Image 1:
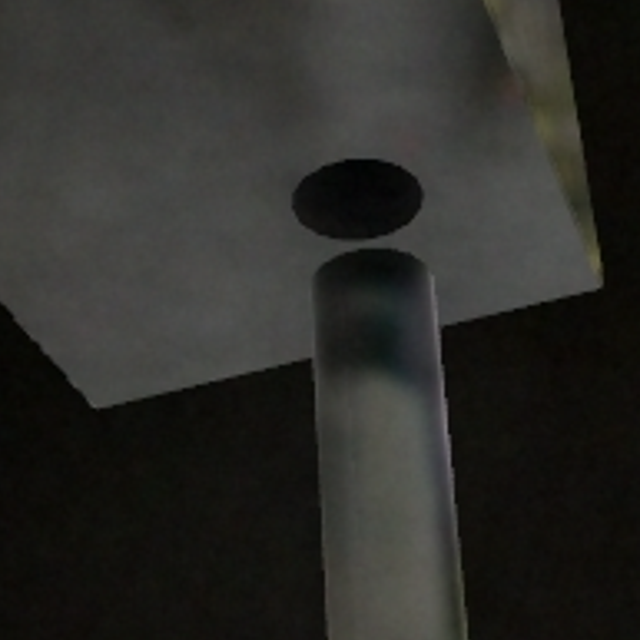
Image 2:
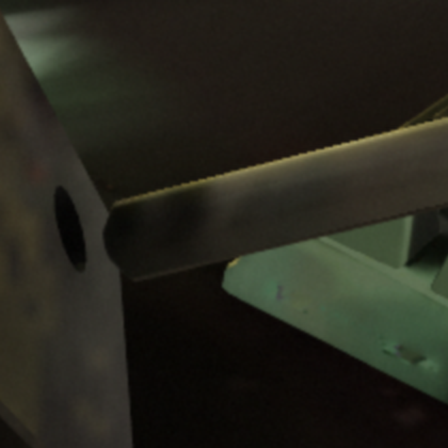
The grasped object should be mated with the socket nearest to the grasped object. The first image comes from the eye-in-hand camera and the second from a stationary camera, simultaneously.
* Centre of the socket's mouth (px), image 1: (357, 200)
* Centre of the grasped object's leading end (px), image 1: (369, 263)
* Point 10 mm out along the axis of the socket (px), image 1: (366, 312)
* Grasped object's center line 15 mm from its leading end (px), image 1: (382, 434)
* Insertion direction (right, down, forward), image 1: [-0.06, -0.84, 0.54]
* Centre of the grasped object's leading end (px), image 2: (108, 246)
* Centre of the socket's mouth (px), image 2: (70, 229)
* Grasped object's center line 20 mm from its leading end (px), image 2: (282, 203)
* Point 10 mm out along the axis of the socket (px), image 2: (158, 207)
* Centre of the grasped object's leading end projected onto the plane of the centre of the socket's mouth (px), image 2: (82, 252)
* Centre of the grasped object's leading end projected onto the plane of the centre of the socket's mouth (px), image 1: (367, 230)
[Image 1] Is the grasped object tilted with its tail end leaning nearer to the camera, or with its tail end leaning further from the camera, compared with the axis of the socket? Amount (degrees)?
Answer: 0.2° nearer
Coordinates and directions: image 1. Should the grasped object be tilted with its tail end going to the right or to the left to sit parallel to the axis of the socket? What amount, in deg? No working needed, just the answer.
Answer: 0.3° right
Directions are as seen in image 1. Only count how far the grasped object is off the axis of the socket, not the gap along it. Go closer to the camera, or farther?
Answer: Closer.
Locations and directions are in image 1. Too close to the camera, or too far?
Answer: Too far.
